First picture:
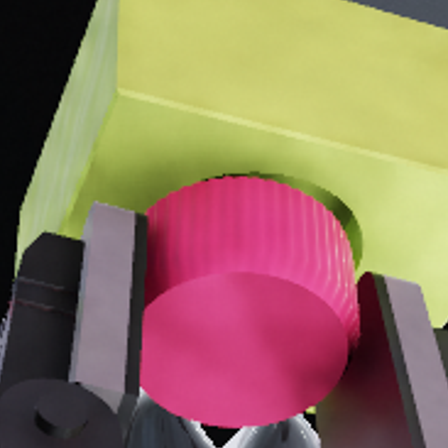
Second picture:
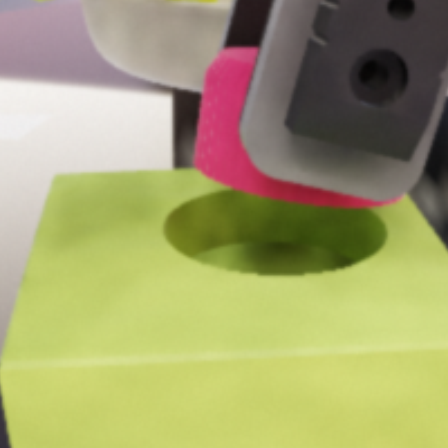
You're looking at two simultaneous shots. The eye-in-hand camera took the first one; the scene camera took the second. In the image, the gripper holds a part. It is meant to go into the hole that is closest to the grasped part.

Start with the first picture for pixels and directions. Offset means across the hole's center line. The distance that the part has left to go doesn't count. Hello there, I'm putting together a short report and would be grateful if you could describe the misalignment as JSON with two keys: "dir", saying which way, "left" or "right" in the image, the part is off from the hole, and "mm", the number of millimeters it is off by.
{"dir": "left", "mm": 1.6}
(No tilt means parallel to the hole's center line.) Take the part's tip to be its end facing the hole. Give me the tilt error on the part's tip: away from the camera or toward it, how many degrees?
Away from the camera, 8.2°
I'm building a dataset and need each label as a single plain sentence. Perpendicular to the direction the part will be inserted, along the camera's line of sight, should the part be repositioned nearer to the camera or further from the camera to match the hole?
It should be repositioned further from the camera.
